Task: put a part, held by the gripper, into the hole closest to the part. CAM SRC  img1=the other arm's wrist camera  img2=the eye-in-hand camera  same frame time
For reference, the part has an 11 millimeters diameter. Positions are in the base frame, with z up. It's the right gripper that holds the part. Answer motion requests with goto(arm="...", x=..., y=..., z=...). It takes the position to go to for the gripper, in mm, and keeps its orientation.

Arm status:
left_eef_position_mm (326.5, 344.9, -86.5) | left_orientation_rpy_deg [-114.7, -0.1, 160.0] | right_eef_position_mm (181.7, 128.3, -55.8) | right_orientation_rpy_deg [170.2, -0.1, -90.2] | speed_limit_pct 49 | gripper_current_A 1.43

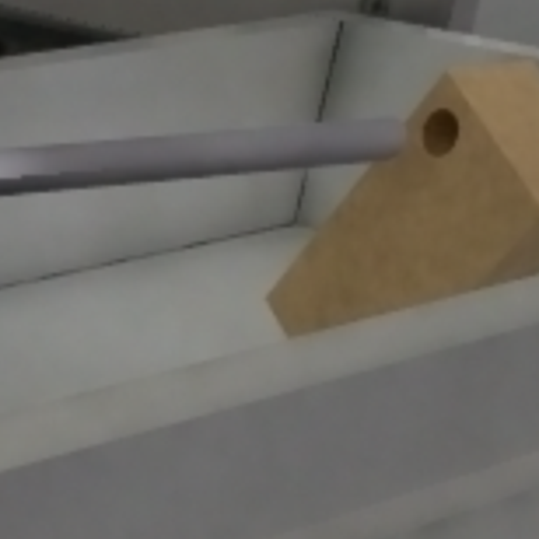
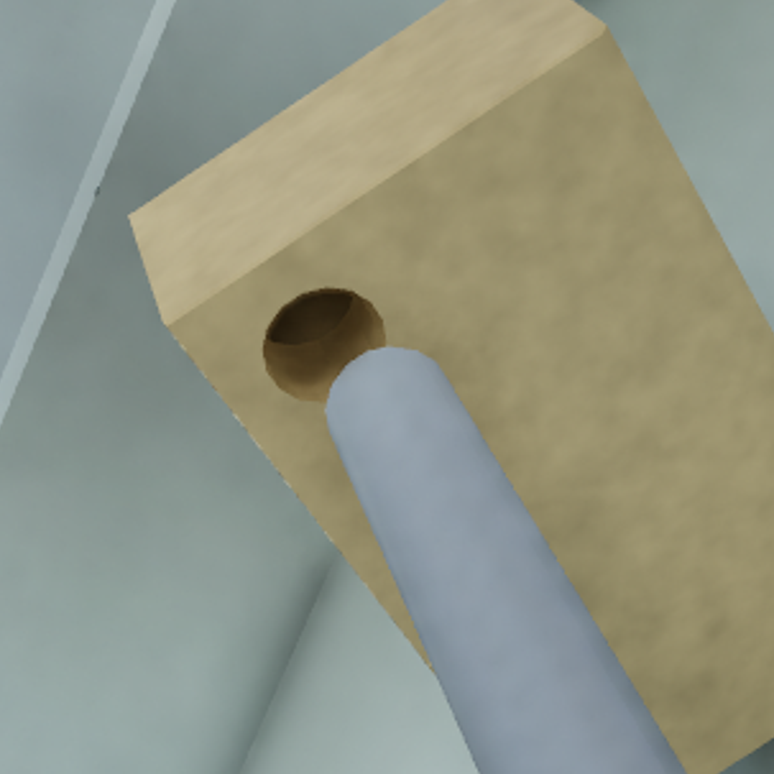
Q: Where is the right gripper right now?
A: (181.7, 128.3, -55.8)
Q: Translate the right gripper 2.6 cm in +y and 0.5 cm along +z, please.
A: goto(arm="right", x=181.7, y=154.3, z=-50.8)
